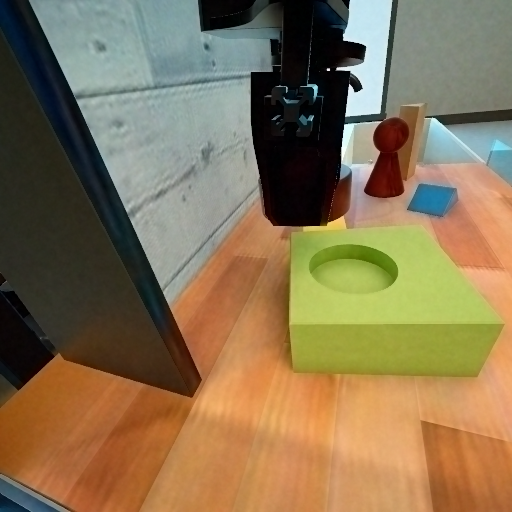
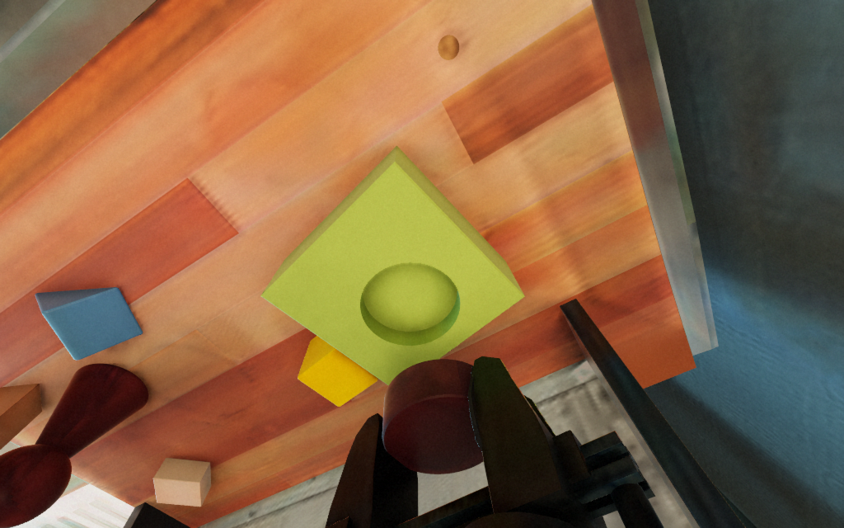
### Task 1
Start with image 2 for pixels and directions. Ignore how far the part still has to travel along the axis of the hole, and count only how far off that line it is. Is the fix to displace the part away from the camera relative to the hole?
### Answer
No

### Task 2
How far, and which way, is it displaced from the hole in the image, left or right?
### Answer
8.7 mm right
